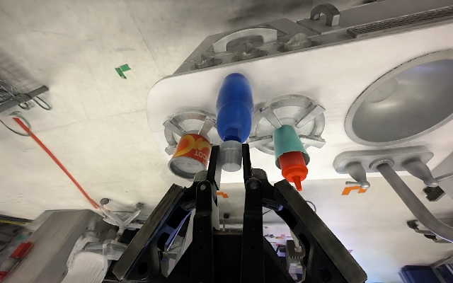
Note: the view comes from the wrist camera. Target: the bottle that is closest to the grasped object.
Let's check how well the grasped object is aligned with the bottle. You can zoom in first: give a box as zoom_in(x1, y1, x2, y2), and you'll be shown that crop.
zoom_in(190, 90, 290, 190)
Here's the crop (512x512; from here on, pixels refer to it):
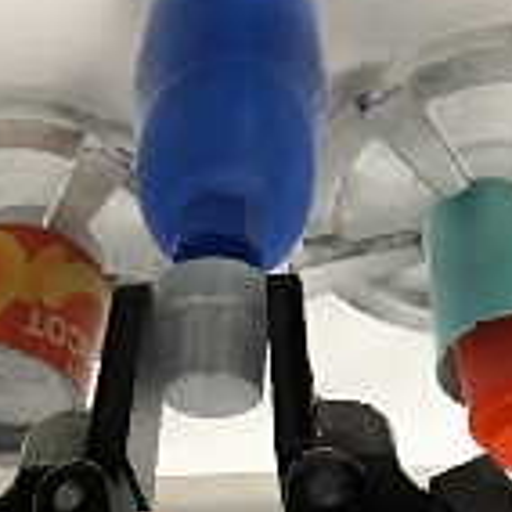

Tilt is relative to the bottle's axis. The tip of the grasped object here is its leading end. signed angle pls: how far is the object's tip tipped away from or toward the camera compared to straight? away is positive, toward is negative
-10°

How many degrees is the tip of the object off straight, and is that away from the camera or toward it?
10°, toward the camera

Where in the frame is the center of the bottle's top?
(217,261)

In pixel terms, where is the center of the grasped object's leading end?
(213,292)

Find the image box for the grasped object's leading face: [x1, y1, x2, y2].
[152, 255, 275, 325]

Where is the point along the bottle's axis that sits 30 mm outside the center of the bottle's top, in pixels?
(208,373)

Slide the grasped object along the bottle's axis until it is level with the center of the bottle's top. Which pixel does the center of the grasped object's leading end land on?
(215,261)

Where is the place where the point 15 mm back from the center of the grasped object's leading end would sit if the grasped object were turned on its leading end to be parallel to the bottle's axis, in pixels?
(208,349)
